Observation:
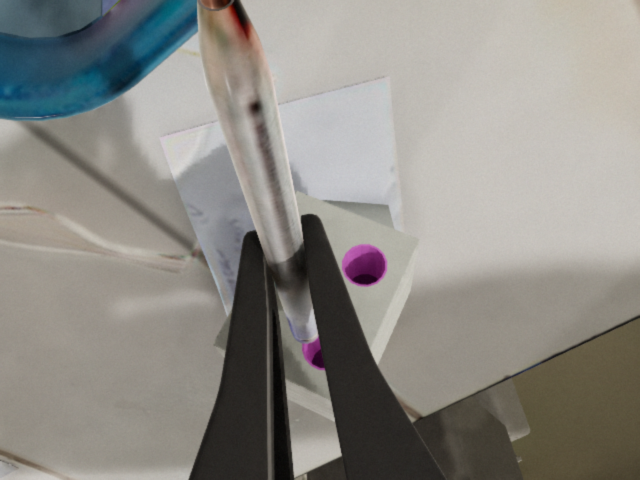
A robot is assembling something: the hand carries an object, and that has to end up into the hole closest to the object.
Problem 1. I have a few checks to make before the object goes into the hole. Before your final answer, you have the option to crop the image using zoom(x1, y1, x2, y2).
zoom(240, 280, 380, 420)
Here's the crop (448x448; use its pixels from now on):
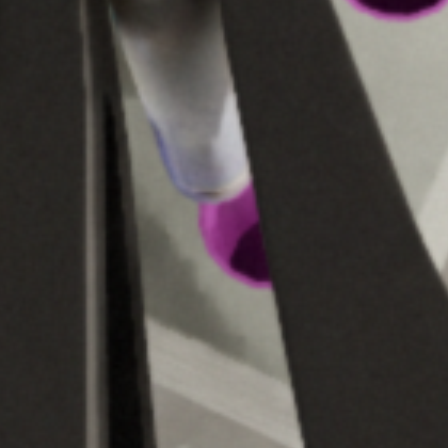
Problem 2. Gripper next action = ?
Move the object 4.7 mm right and 2.2 mm down in the image. Then push it straight in.
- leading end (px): (210, 159)
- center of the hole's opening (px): (274, 213)
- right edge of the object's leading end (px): (257, 158)
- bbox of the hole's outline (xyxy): [205, 146, 343, 282]
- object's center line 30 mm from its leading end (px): (179, 41)
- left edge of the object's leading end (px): (164, 160)
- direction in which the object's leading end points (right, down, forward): [0.06, 0.41, 0.91]
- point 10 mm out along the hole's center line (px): (267, 184)
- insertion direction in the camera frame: [0.07, 0.39, 0.92]
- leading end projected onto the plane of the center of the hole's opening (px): (221, 190)
